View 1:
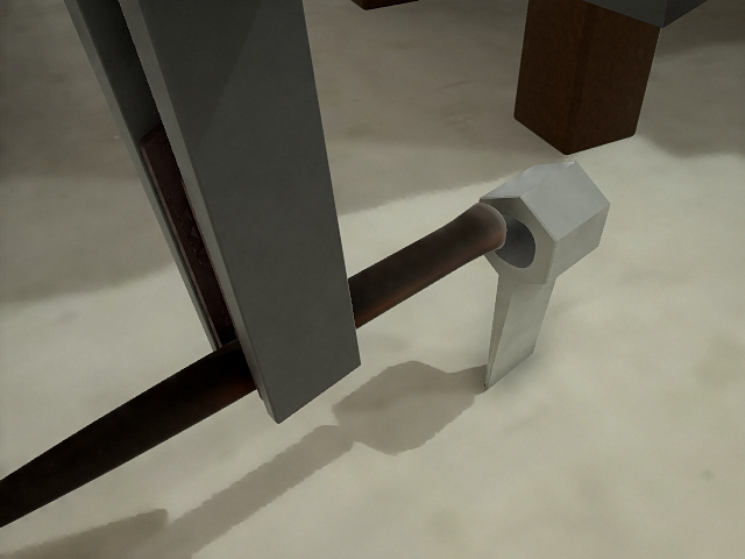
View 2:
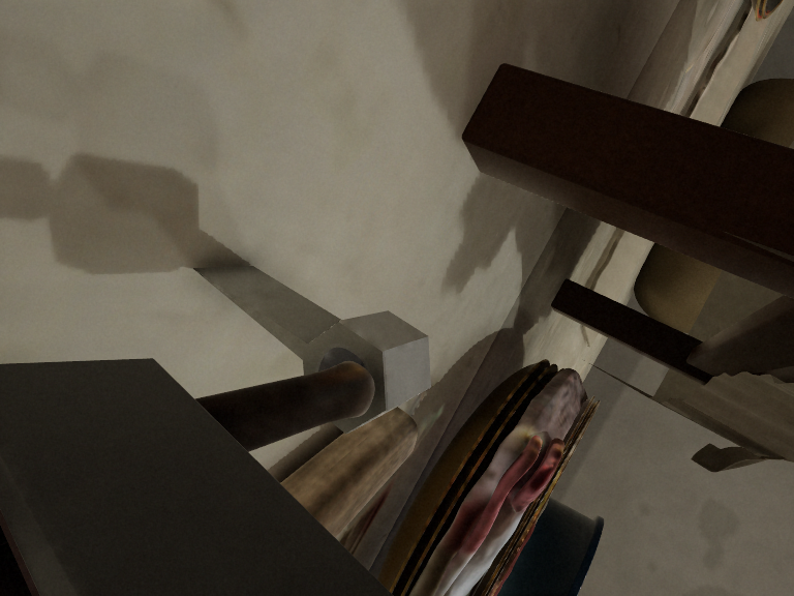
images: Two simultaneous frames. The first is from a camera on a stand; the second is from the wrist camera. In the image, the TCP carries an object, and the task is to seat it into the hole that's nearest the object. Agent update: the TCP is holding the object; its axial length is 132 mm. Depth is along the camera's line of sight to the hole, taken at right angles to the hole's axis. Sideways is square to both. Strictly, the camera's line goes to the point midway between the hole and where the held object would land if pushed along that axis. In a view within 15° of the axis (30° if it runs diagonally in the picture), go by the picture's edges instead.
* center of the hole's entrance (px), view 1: [511, 241]
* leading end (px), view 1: [491, 223]
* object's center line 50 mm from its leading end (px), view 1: [322, 320]
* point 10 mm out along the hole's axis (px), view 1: [485, 259]
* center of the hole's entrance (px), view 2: [342, 378]
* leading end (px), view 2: [354, 387]
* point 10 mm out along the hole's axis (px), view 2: [314, 388]
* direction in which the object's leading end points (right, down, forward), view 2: [0.48, -0.01, 0.88]
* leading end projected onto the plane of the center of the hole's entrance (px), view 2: [368, 382]
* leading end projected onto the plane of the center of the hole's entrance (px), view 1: [505, 214]
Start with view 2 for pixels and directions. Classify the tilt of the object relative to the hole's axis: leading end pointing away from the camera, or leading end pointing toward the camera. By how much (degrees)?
away, 2 degrees
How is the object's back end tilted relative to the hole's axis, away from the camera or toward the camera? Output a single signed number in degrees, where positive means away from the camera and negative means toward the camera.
-2
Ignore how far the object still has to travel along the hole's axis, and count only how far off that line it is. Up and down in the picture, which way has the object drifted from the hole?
Down
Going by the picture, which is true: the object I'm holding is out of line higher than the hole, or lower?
lower
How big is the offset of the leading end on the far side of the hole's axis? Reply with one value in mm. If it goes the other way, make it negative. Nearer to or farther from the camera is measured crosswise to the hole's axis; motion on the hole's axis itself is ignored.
-6.4
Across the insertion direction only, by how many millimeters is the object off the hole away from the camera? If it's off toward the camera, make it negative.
-6.4 mm
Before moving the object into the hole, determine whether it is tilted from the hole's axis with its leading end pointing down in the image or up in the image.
down
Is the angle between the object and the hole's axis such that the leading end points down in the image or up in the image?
down
